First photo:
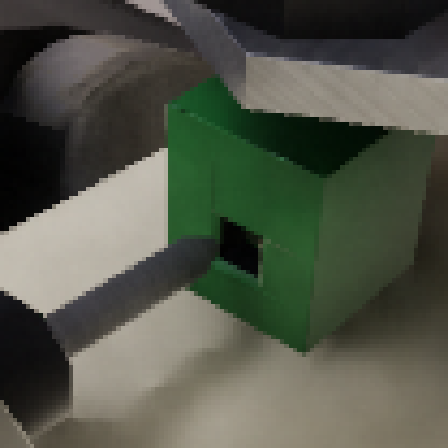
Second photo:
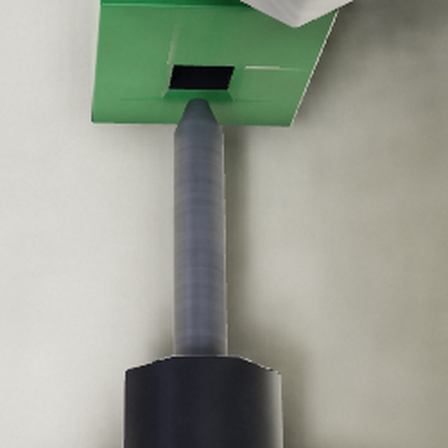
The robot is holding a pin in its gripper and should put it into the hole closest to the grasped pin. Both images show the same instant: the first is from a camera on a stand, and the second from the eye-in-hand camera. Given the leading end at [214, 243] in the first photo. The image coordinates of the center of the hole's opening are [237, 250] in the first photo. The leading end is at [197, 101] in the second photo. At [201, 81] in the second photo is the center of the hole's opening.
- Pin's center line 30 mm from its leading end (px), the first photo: [19, 360]
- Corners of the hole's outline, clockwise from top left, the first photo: [217, 217], [259, 238], [257, 282], [217, 261]
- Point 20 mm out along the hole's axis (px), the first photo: [119, 333]
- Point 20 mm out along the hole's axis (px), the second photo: [203, 266]
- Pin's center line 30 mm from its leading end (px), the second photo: [200, 387]
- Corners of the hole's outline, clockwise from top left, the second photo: [173, 66], [235, 67], [228, 96], [169, 94]
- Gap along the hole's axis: 3.4 mm
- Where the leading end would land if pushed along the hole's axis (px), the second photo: [197, 69]
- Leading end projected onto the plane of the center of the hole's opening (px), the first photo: [234, 230]
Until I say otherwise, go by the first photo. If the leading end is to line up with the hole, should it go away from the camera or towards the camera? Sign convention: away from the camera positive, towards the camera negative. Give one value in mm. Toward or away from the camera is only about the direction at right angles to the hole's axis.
1.5
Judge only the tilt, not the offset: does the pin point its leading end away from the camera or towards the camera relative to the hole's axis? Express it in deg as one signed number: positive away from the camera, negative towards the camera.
3
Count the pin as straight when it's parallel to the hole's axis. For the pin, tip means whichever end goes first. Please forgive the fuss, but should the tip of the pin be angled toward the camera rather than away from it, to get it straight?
Yes
